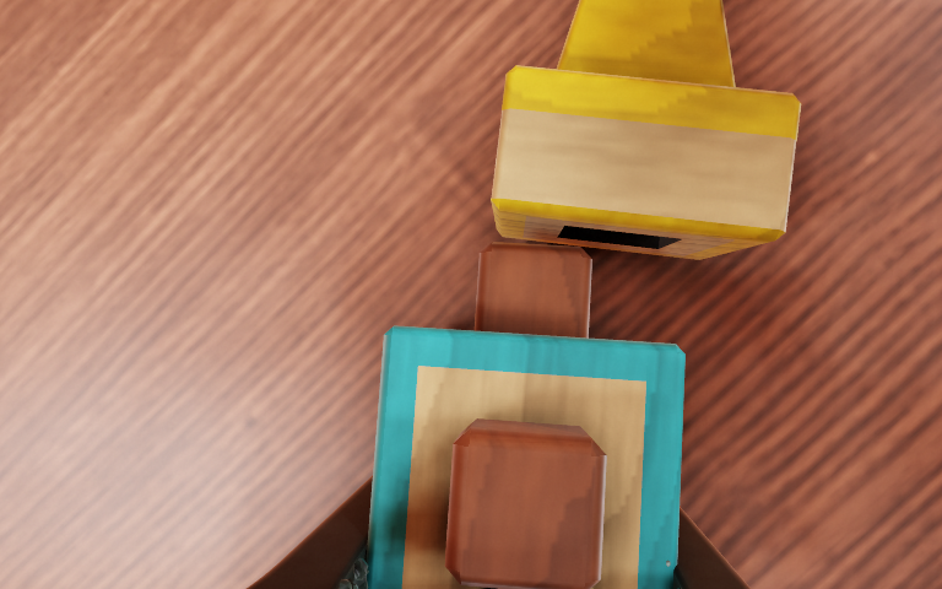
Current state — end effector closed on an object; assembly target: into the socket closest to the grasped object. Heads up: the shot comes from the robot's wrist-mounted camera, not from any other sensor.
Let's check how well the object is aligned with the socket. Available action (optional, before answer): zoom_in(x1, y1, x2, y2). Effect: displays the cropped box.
zoom_in(290, 9, 870, 589)
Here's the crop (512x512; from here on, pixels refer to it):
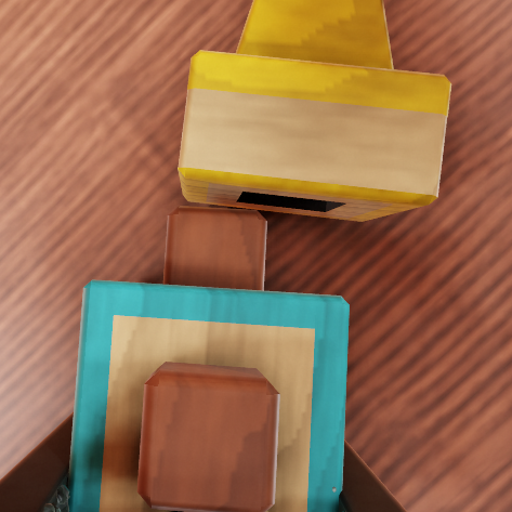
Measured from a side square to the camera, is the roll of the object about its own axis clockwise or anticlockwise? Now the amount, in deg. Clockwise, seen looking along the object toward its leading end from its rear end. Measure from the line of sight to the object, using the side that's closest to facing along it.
1 degree clockwise
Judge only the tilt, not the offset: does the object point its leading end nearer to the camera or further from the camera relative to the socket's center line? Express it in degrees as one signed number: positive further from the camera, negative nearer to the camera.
+4
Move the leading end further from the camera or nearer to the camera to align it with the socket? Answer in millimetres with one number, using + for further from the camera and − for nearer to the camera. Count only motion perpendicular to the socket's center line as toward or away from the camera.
+2
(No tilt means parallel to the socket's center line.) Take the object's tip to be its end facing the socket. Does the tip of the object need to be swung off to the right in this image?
Yes.
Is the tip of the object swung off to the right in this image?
No.
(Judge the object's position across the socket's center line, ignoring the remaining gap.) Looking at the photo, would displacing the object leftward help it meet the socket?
No
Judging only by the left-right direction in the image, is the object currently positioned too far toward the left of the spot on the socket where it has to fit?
Yes
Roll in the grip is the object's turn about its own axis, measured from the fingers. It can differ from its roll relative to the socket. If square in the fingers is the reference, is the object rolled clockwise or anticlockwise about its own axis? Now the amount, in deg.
1 degree clockwise
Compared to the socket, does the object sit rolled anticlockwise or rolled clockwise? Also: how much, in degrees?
1 degree anticlockwise
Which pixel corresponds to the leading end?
(216, 213)
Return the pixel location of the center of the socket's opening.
(287, 202)
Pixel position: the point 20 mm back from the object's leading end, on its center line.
(208, 353)
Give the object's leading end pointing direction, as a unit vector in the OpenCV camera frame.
[0.07, -0.99, 0.09]
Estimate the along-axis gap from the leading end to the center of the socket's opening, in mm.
3
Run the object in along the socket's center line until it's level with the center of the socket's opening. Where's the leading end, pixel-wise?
(219, 194)
